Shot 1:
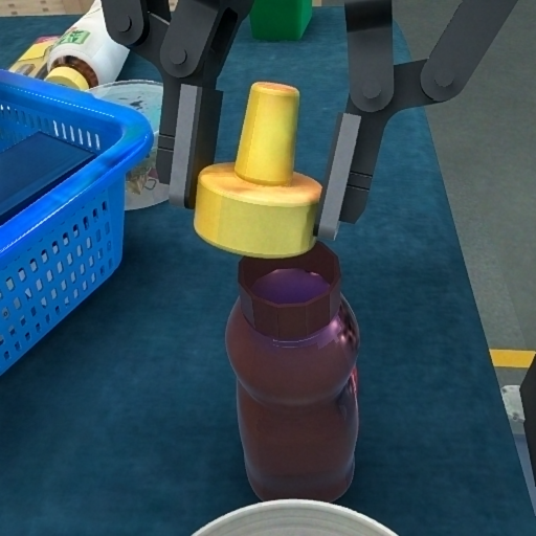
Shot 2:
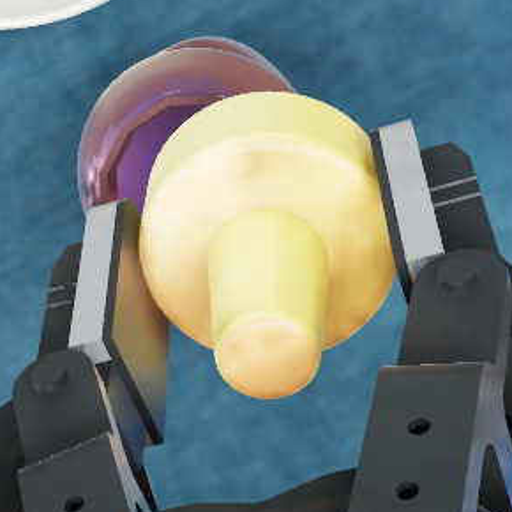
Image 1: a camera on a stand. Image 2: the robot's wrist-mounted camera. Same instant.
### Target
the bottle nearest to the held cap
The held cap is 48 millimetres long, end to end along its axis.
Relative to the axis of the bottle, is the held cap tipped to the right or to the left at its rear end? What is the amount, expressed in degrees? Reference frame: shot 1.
Right, 12 degrees
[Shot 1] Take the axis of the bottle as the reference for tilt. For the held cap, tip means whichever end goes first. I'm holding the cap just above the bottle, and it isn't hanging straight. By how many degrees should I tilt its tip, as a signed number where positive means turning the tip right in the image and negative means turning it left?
12°
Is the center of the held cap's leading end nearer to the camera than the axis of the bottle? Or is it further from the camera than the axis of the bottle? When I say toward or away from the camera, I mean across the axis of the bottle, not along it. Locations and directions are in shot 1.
Further
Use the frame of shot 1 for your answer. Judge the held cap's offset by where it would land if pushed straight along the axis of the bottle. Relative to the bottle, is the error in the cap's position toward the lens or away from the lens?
Away from the lens
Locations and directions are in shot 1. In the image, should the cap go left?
No
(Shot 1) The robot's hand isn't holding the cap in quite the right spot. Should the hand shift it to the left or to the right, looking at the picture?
It should shift it to the right.
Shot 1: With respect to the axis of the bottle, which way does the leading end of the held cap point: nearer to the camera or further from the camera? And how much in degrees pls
Nearer, 19 degrees
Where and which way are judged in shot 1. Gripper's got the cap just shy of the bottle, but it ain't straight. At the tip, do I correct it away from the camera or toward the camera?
Away
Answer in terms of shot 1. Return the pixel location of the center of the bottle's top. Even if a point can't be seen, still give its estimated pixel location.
(288, 268)
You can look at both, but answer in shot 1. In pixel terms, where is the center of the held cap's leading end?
(254, 234)
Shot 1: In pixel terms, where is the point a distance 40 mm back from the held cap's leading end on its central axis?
(272, 112)
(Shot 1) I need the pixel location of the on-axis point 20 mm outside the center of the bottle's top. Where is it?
(286, 222)
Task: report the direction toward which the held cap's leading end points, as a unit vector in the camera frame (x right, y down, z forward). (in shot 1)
[-0.14, 0.90, 0.41]
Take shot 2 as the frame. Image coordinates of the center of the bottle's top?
(196, 194)
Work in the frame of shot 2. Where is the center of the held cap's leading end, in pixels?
(268, 200)
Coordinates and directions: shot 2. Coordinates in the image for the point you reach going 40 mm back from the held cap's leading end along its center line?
(267, 329)
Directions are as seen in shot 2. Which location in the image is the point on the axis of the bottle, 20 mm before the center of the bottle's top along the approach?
(189, 203)
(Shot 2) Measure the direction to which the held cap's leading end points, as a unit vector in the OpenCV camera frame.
[0.07, -0.49, 0.87]
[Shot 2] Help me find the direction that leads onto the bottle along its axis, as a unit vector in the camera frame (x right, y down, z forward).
[0.08, -0.11, 0.99]
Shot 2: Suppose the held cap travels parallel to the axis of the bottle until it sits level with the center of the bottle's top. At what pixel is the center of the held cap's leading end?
(269, 195)
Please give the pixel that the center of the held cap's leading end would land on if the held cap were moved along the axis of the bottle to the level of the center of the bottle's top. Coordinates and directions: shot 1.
(256, 256)
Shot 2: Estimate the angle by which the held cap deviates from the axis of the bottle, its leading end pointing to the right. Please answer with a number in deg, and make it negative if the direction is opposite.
0
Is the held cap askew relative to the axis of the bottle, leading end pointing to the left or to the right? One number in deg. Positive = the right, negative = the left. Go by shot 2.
0
